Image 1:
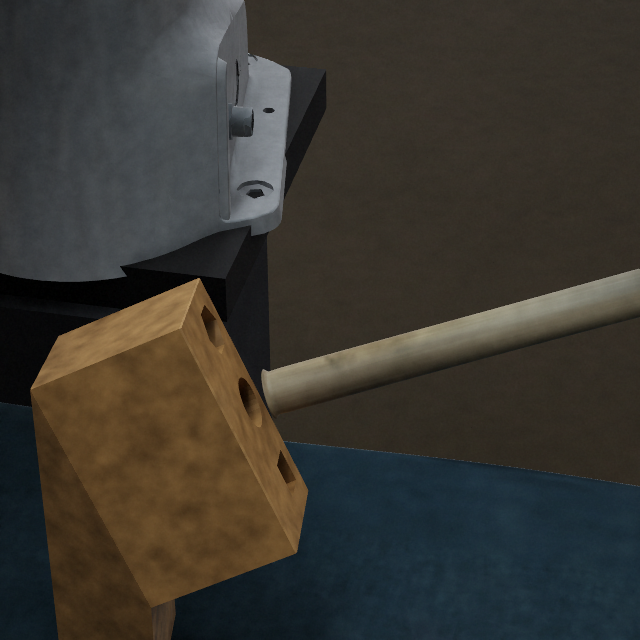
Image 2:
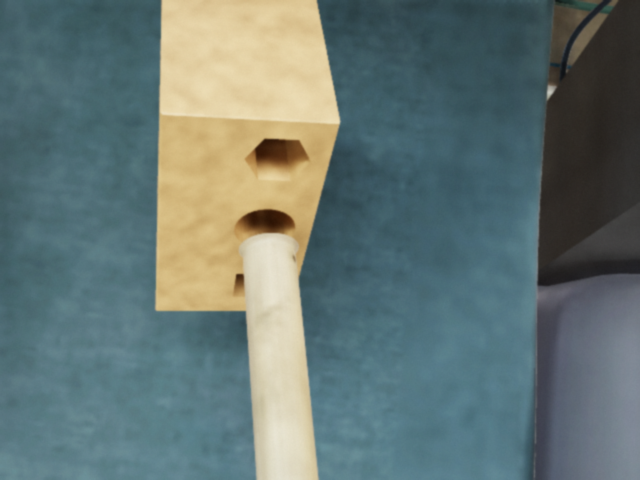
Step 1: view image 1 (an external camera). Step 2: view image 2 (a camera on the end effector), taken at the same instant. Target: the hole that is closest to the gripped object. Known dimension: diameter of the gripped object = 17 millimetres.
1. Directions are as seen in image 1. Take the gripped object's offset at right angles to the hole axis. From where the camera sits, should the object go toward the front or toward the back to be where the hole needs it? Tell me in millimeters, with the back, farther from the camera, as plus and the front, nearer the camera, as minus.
-0.6 mm
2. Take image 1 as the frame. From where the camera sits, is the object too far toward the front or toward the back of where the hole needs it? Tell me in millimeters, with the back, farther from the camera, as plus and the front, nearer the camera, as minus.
+0.6 mm
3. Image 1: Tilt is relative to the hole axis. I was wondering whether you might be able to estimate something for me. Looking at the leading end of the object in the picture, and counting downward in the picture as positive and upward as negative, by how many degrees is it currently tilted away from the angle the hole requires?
-6°
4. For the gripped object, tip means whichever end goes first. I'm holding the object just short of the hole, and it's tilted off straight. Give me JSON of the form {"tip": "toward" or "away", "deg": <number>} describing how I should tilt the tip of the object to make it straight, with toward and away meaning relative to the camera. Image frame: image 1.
{"tip": "away", "deg": 3}
